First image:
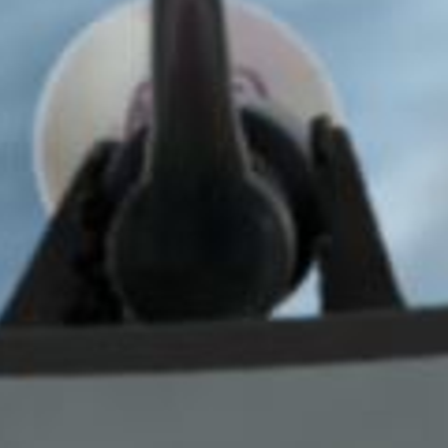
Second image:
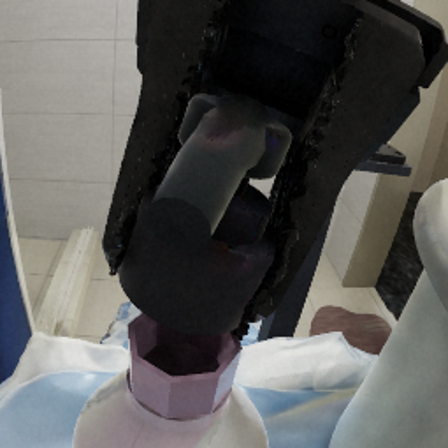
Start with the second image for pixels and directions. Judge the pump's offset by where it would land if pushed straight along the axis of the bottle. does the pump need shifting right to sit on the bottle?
yes

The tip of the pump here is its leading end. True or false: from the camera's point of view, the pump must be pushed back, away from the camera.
False

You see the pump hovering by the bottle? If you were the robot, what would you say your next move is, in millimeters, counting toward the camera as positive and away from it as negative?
+9.4 mm

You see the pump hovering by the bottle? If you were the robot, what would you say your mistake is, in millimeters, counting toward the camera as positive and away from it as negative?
-9.4 mm

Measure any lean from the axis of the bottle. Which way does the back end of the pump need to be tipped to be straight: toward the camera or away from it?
The back end needs to be tipped toward the camera.

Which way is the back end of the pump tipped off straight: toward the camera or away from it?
The back end is tipped away from the camera.

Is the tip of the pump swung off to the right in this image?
No.

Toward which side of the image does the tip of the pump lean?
Left

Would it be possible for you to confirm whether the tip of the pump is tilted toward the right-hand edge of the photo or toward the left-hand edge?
It is tilted toward the left-hand edge.
